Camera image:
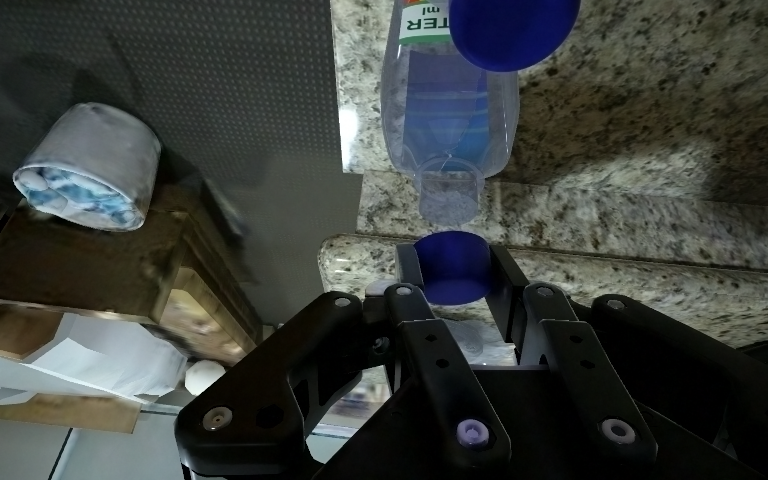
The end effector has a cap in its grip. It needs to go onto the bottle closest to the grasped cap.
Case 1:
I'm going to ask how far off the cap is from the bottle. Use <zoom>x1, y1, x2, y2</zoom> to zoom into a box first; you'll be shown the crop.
<zoom>360, 150, 540, 330</zoom>
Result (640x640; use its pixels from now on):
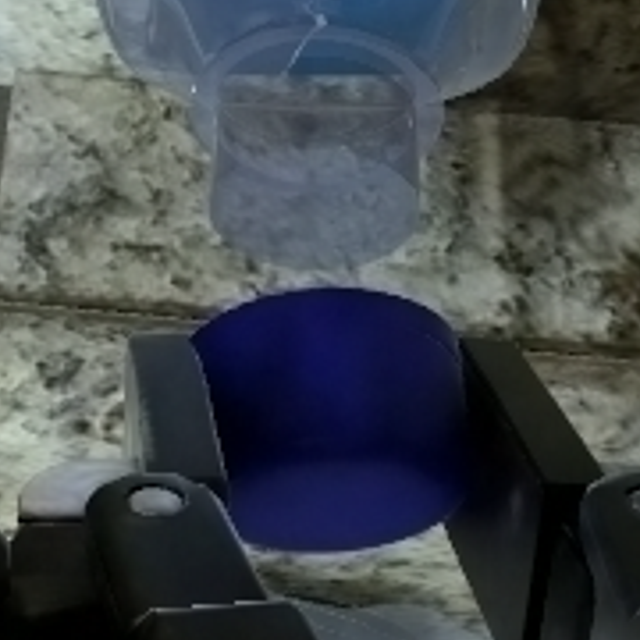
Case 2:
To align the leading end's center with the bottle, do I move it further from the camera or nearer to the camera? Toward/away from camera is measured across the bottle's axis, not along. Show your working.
Leading end at (316, 357), bottle at (313, 213)
Gap along the axis ≈ 21.3 mm
Pushed straight on, it lands at (319, 201)
Its miss has a component of 11.7 px nearer to the camera
Scale that way ≈ 4.75 px/mm
Offset = 11.7 / 4.75 = 2.5 mm
=> further
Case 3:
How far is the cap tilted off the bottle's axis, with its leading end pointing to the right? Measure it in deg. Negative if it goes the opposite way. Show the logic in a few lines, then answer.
Leading end at (316, 357)
10 mm back along its center line: (324, 437)
If it were straight, that would be at (315, 438)
The difference has a component of 8.5 px to the right
At about 9.31 px/mm, that's 8.5 / 9.31 = 0.9 mm
Its rear end leans asin(0.9 / 10) = 5° that way, so its leading end points to the left
=> -5
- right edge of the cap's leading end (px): (457, 349)
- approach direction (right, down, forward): [0.09, -0.86, 0.50]
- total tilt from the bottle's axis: 5°
